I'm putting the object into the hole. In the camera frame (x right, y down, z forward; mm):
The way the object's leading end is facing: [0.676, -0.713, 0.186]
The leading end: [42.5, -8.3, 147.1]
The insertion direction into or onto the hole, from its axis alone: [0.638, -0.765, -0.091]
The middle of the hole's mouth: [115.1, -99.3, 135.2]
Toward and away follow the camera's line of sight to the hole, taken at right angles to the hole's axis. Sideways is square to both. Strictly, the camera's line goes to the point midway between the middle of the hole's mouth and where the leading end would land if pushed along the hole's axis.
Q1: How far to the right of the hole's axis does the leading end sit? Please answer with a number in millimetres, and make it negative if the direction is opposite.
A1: 2.3
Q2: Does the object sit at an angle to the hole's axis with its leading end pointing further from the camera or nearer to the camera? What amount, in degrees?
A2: Further, 16°
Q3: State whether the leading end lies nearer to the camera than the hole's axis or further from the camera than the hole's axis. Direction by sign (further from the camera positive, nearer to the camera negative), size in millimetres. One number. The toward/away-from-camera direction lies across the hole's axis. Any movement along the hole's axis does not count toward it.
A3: 1.7
